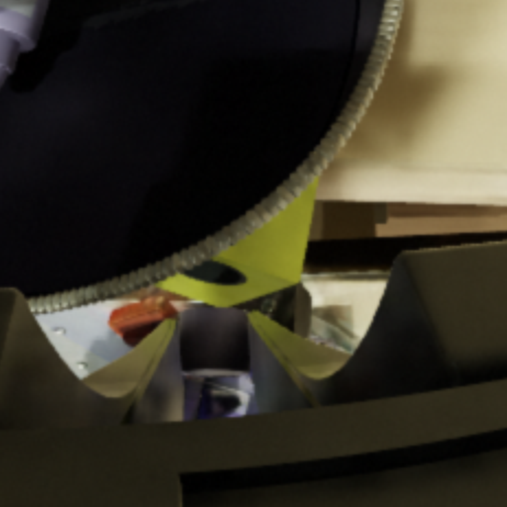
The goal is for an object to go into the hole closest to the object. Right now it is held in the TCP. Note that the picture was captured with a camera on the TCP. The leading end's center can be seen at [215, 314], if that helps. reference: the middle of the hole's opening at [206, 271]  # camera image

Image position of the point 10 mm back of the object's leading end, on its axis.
[214, 353]

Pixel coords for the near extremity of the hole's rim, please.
[208, 260]

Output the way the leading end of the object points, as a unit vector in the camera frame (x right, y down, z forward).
[0.02, -0.94, 0.33]

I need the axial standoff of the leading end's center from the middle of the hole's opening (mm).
11.7

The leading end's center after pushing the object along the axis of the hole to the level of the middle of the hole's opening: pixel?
[225, 270]

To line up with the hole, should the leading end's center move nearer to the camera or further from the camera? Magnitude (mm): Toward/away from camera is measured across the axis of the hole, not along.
4.4 mm further

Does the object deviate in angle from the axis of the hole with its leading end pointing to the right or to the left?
Left

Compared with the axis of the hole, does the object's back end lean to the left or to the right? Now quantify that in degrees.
12° right

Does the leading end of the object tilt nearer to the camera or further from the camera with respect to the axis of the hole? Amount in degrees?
0°
